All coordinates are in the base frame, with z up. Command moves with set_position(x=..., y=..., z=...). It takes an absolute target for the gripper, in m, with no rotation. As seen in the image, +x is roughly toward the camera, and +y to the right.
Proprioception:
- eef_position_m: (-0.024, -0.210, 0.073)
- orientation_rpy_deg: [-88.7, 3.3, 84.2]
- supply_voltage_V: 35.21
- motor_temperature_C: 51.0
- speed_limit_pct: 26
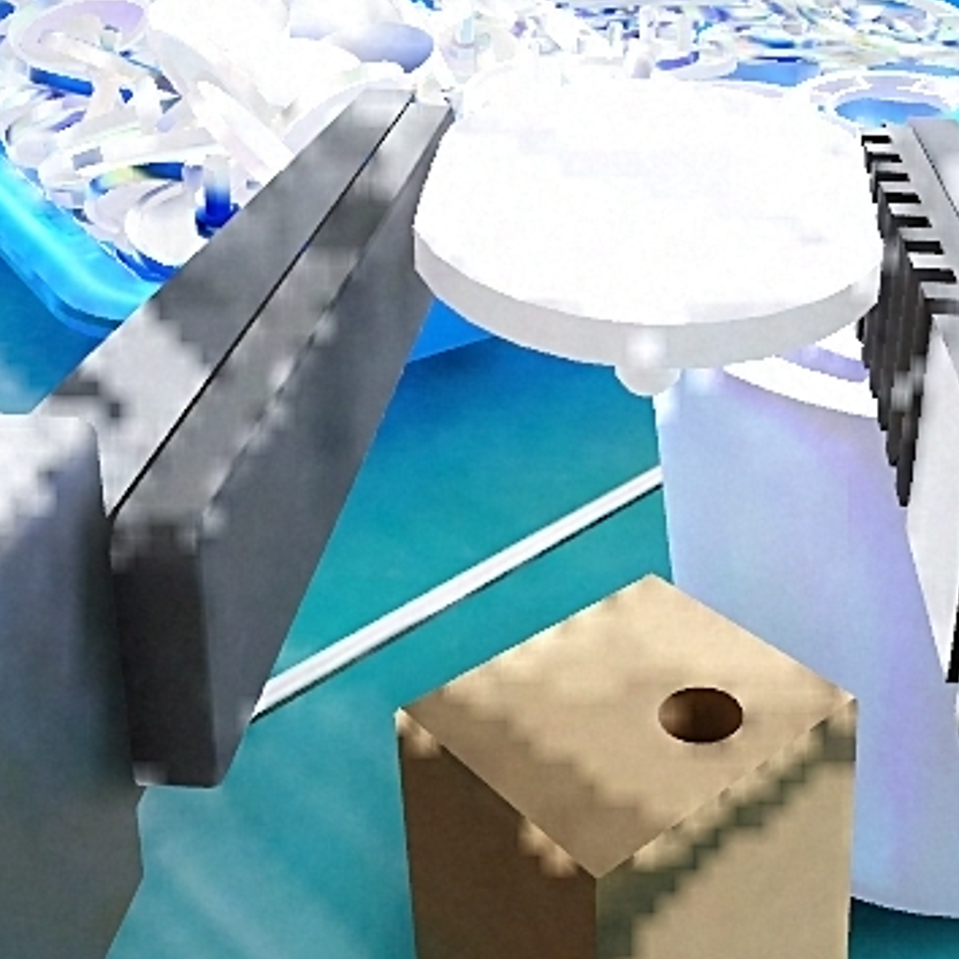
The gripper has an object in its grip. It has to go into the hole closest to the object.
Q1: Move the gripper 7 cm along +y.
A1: set_position(x=-0.024, y=-0.140, z=0.073)

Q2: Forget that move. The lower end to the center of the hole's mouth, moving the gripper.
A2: set_position(x=-0.022, y=-0.206, z=0.046)
